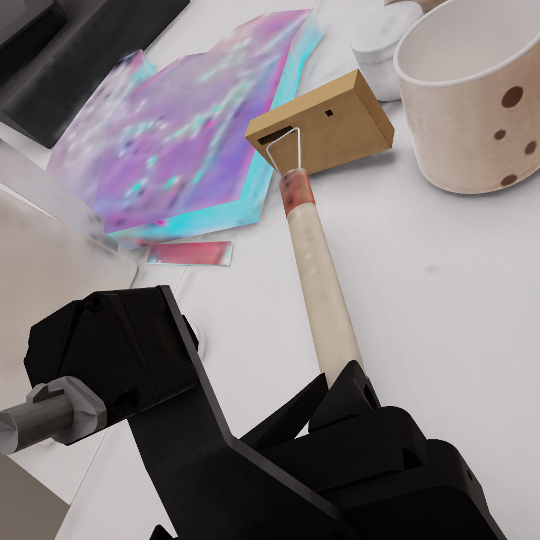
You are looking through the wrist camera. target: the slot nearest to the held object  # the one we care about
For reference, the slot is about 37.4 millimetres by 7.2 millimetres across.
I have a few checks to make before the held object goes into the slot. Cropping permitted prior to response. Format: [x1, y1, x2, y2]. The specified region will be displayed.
[170, 100, 350, 280]
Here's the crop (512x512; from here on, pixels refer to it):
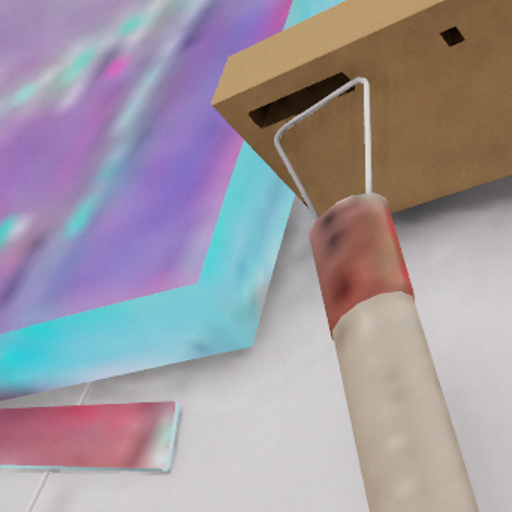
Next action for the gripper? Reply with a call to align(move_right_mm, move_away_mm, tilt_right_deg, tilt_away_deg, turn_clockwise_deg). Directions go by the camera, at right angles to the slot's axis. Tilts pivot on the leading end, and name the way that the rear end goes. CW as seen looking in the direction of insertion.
align(-5.1, 8.3, -18, 17, -4)
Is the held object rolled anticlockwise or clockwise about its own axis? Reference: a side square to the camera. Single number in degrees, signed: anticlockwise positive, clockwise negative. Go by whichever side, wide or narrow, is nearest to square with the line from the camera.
+20.2
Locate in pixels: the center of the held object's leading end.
(318, 103)
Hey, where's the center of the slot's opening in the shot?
(300, 101)
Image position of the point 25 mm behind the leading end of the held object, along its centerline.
(331, 156)
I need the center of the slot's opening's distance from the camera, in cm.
35.7 cm
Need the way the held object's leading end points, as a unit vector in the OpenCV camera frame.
[-0.13, -0.77, 0.62]
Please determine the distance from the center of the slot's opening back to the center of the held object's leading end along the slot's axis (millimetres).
6.2
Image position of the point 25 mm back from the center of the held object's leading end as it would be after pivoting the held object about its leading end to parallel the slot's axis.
(296, 169)
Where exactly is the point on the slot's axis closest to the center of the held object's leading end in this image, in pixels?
(295, 117)
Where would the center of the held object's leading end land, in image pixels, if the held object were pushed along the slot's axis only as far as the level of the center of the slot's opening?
(323, 87)
